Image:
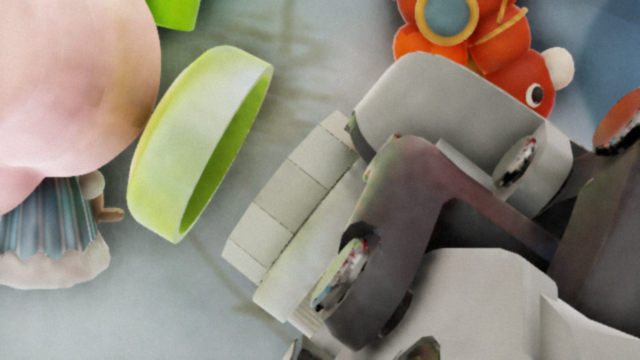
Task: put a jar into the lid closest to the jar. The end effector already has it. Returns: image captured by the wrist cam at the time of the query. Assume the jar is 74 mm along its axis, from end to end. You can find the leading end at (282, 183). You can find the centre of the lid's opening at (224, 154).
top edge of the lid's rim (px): (268, 75)
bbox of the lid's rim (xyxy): [179, 76, 268, 234]
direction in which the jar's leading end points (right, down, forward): [-0.78, -0.62, 0.08]
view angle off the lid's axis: 83 deg
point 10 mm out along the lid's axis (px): (266, 177)
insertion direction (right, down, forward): [-0.88, -0.48, -0.01]
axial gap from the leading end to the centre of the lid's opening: 14 mm
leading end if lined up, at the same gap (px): (282, 186)
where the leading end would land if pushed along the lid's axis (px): (220, 150)
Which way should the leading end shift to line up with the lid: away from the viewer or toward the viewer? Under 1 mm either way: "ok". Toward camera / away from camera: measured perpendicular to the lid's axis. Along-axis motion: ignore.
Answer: away
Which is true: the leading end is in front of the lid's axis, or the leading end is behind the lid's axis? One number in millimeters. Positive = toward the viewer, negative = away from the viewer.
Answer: 11
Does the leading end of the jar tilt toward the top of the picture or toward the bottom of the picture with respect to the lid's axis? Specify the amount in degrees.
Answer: up, 10 deg
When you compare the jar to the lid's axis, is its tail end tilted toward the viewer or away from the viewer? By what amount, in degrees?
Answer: toward, 5 deg
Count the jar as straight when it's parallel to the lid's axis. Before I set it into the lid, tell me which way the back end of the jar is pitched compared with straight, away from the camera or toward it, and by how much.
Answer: Toward the camera by 5°
